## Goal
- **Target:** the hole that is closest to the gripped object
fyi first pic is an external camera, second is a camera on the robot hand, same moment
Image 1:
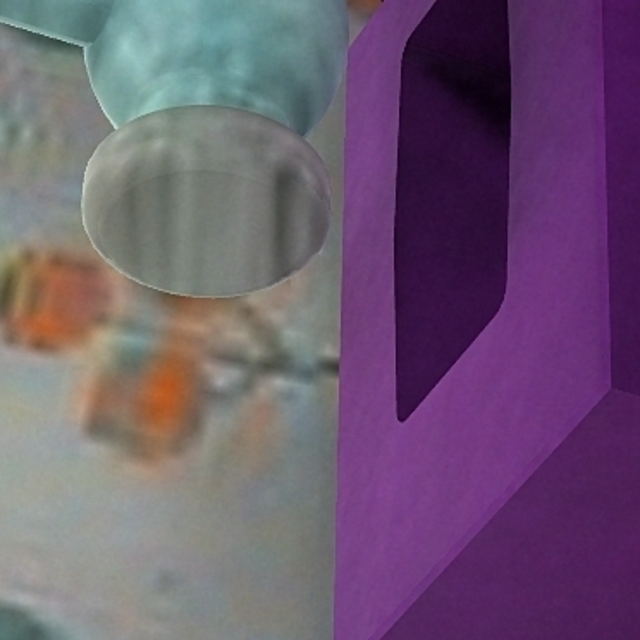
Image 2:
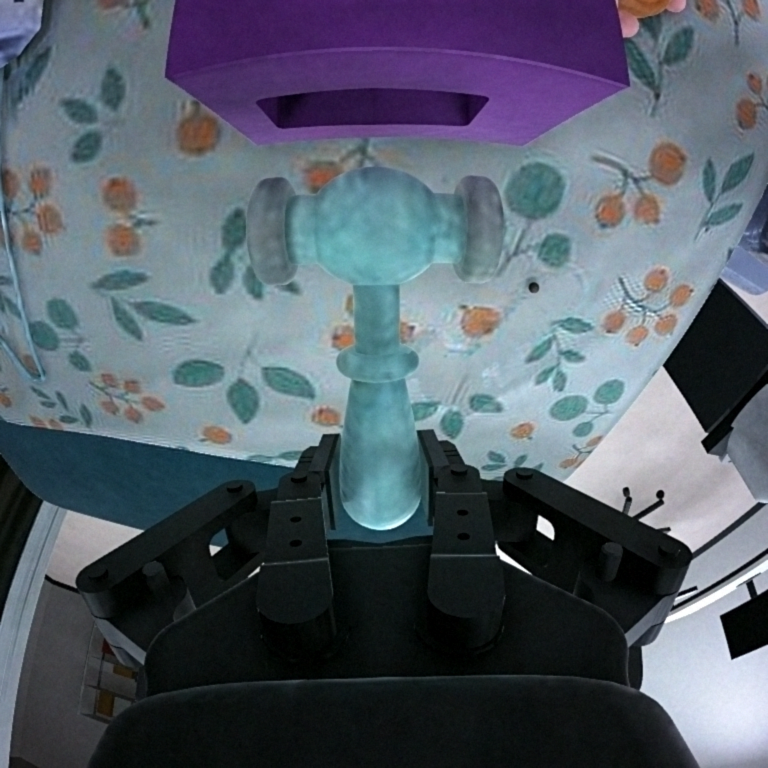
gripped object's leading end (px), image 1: (336,70)
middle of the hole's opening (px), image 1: (451,167)
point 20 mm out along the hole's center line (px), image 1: (326,129)
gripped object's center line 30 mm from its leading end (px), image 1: (142,10)
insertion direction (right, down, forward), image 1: [0.93, 0.26, 0.27]
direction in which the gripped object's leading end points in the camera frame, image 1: [0.92, 0.26, 0.28]
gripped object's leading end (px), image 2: (374,167)
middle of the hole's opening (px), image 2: (372,108)
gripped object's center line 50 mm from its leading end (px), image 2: (376,326)
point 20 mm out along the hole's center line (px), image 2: (373,162)
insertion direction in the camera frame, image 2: [-0.01, -0.94, -0.34]
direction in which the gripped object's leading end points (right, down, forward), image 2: [-0.01, -0.94, -0.34]
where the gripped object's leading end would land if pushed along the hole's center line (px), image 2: (373,95)
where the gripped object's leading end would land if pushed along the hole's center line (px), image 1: (491,118)

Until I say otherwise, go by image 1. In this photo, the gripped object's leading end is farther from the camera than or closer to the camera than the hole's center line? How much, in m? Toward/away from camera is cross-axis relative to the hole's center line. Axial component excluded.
closer, 0.0100 m

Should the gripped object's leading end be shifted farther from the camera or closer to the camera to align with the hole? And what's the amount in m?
farther, 0.0100 m

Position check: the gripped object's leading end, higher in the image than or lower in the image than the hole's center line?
higher

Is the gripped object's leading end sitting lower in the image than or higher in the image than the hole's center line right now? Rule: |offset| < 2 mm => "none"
higher

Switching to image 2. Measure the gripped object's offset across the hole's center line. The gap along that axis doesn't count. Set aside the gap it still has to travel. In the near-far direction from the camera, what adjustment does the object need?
Move it farther from the camera.
